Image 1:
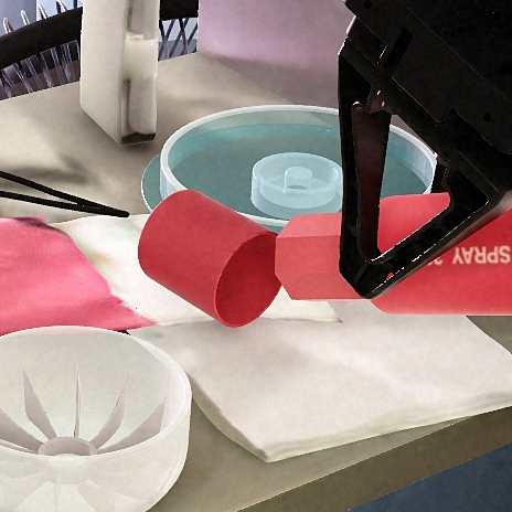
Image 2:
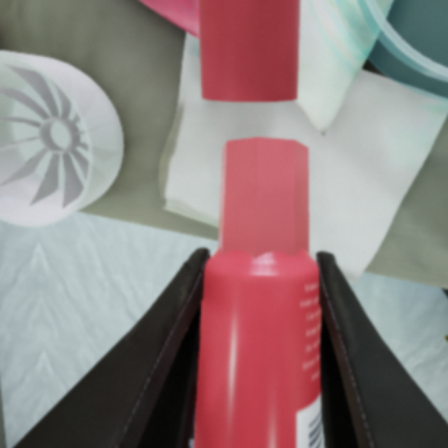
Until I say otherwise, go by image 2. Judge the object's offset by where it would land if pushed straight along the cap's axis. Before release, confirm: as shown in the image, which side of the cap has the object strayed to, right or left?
Right

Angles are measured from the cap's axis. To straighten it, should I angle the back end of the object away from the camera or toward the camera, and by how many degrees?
Away from the camera, 26 degrees

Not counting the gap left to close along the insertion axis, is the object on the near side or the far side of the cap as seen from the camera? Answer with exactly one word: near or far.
near

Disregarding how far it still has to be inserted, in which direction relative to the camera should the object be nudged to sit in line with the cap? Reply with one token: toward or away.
away
